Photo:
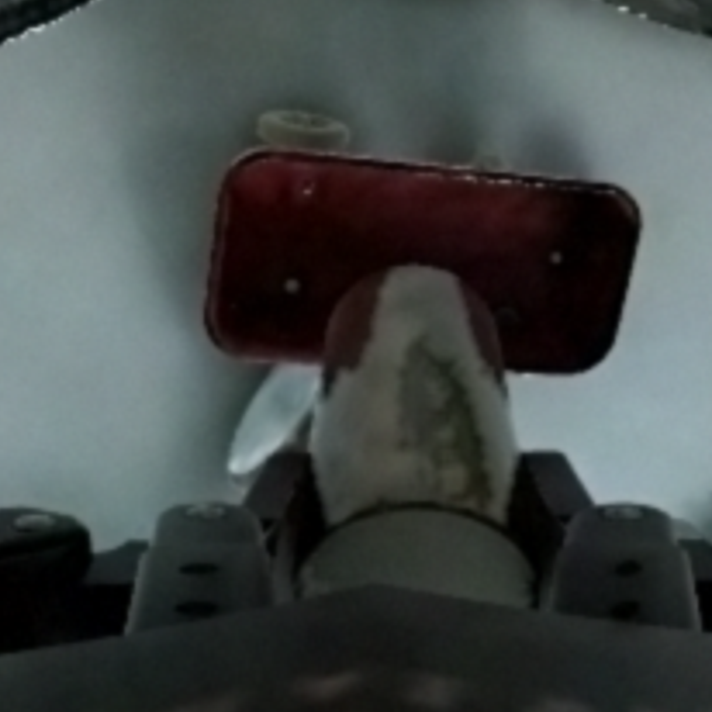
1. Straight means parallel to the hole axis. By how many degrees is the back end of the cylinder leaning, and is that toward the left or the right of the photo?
14°, toward the left.

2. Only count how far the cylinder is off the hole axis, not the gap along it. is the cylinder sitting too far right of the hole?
no

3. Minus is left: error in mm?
-14 mm
